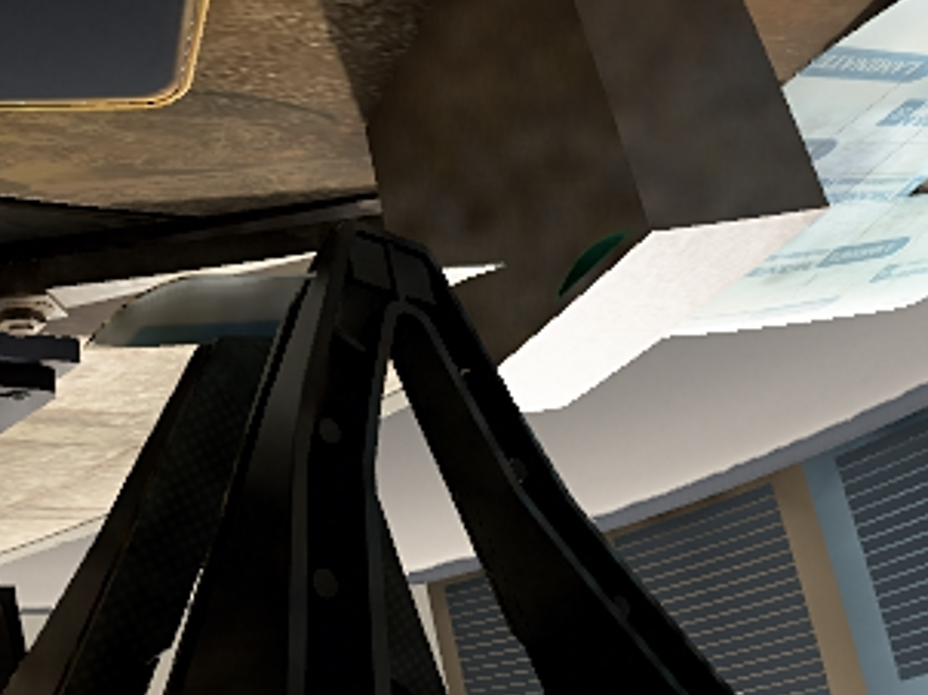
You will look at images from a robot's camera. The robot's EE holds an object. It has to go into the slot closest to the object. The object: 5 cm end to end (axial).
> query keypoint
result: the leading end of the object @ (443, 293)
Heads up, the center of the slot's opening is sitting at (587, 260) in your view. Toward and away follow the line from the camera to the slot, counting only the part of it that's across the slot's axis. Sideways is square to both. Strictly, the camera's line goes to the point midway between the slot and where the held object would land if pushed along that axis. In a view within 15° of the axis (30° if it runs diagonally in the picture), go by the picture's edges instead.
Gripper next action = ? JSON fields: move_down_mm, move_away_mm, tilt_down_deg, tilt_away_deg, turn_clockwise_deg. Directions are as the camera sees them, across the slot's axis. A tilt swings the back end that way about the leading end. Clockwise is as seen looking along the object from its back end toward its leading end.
{"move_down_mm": -2.6, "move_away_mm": 9.5, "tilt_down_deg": 1, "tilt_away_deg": 26, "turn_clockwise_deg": 0}

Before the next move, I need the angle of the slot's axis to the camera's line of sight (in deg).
61°

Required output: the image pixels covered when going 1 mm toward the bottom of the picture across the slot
6.4

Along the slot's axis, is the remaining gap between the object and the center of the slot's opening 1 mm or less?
no

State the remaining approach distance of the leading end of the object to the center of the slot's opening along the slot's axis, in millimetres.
28.2 mm

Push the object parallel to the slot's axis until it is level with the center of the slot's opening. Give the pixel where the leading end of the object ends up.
(621, 273)

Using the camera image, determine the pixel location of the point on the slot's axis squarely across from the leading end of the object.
(417, 277)
